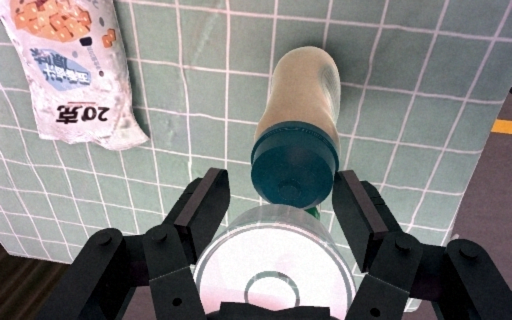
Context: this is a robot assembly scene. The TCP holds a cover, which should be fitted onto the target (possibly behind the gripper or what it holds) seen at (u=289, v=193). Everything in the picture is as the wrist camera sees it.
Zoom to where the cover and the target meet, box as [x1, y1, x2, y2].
[210, 80, 450, 320]
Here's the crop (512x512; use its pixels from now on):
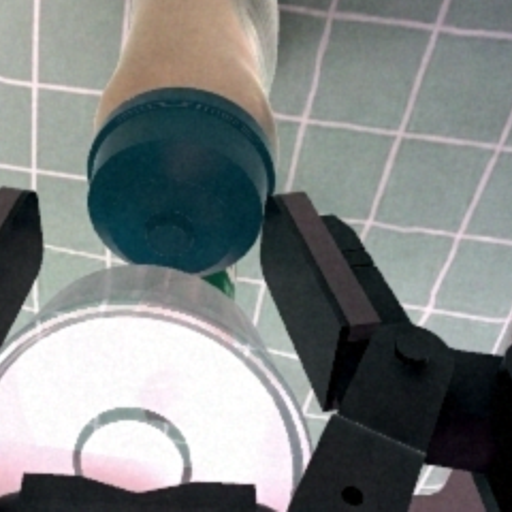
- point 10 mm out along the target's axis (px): (164, 271)
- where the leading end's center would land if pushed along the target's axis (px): (167, 236)
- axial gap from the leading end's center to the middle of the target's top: 43.0 mm
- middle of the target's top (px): (168, 241)
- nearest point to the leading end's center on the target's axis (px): (144, 392)
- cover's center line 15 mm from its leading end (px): (136, 429)
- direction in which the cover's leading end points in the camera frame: [0.13, -0.19, 0.97]
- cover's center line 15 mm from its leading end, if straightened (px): (131, 458)
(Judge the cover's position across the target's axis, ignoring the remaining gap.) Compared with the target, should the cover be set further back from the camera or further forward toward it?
Further back
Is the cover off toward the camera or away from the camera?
toward the camera
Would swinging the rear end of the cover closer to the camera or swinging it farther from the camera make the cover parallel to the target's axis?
farther
